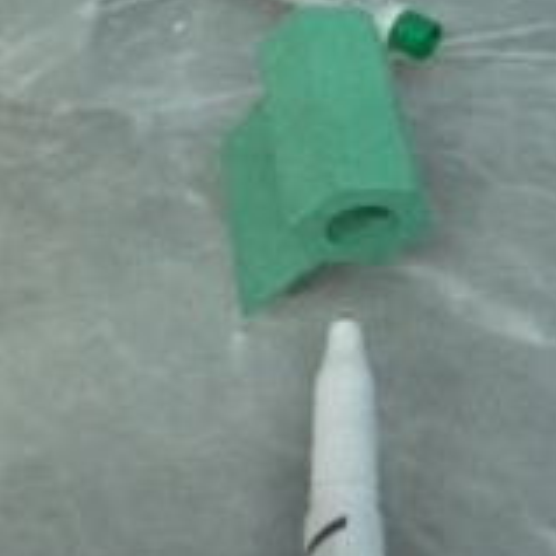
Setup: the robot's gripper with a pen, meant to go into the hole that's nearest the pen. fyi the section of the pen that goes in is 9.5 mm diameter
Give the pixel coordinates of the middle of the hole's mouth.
(362, 227)
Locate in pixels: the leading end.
(345, 315)
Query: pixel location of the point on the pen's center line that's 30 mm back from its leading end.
(344, 502)
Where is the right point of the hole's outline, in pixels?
(399, 220)
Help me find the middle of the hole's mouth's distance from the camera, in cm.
14.2 cm
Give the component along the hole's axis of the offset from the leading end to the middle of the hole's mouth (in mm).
16 mm
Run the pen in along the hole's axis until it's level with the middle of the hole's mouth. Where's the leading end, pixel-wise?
(328, 228)
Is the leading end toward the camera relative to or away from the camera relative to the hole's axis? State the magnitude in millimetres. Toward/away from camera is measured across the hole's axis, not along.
toward, 1 mm
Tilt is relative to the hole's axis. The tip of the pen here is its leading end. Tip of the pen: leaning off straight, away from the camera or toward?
Away
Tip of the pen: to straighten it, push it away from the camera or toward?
Toward
